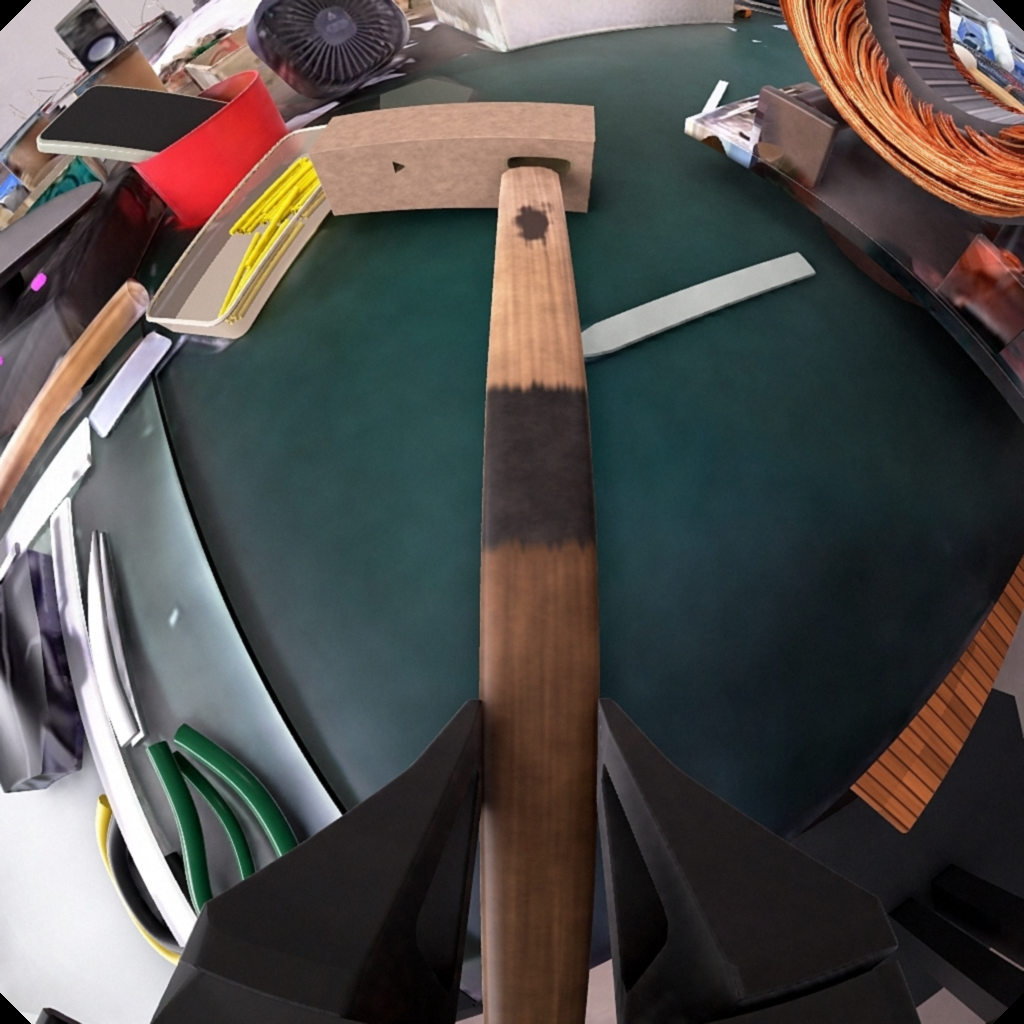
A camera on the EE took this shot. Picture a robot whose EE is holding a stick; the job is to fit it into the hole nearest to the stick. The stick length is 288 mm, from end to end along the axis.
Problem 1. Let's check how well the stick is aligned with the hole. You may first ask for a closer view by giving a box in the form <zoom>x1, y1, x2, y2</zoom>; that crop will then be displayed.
<zoom>440, 110, 600, 270</zoom>
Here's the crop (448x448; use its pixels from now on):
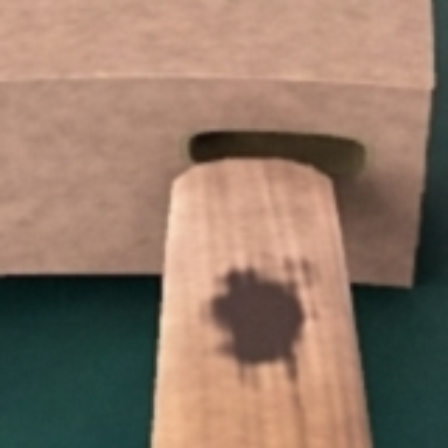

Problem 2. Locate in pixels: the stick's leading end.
(251, 162)

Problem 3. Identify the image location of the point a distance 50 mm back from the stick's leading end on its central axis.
(259, 383)

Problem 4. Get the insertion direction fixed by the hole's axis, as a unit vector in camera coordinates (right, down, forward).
[0.10, -0.96, 0.26]

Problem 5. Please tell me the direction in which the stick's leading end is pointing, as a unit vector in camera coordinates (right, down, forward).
[0.00, -0.96, 0.28]

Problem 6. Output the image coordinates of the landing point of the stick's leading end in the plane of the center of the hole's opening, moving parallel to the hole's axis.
(253, 150)

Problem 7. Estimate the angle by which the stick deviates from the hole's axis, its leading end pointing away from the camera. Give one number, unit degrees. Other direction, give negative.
+2

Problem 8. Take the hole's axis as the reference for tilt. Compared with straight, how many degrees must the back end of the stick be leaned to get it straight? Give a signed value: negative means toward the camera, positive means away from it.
+2°

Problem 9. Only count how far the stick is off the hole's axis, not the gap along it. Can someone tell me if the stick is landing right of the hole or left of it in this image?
It's landing left of it.

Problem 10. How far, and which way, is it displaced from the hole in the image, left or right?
3.4 mm left

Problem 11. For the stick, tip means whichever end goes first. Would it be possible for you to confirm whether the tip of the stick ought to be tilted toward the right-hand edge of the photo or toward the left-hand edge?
It ought to be tilted toward the right-hand edge.

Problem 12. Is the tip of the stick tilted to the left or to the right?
The tip is tilted to the left.
